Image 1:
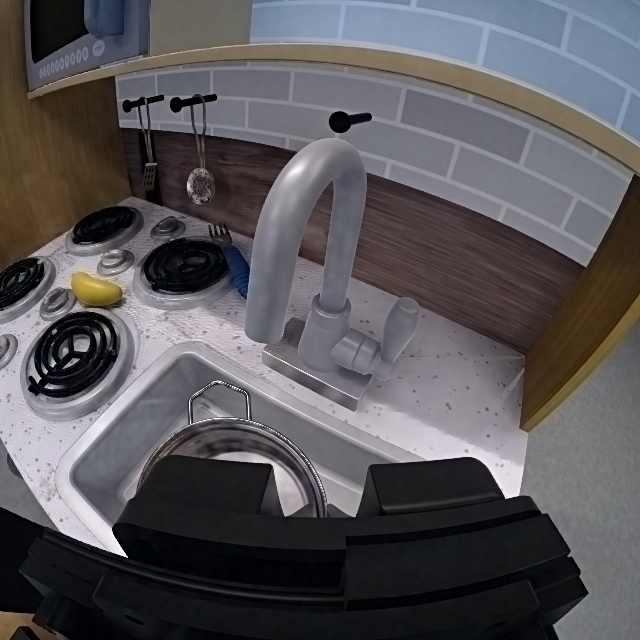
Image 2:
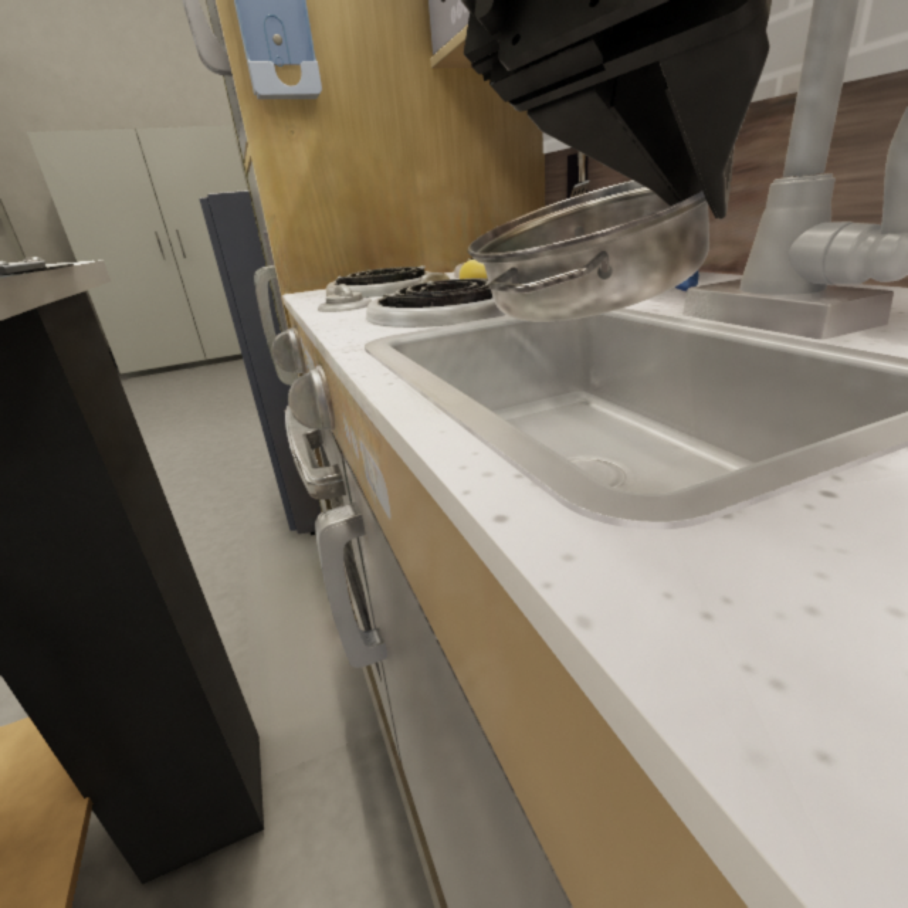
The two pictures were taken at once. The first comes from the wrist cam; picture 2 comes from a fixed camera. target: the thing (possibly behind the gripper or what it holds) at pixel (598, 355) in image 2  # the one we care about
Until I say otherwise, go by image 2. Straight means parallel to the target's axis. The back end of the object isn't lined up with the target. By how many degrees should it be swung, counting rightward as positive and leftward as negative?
+11°
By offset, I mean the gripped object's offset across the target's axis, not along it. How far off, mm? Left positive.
2 mm
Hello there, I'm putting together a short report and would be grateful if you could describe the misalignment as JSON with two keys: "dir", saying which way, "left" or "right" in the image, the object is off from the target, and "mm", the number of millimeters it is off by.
{"dir": "left", "mm": 2}
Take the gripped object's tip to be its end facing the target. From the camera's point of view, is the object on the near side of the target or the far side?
The near side.
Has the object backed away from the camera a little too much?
No
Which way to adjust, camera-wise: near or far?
Far.
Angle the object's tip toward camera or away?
toward
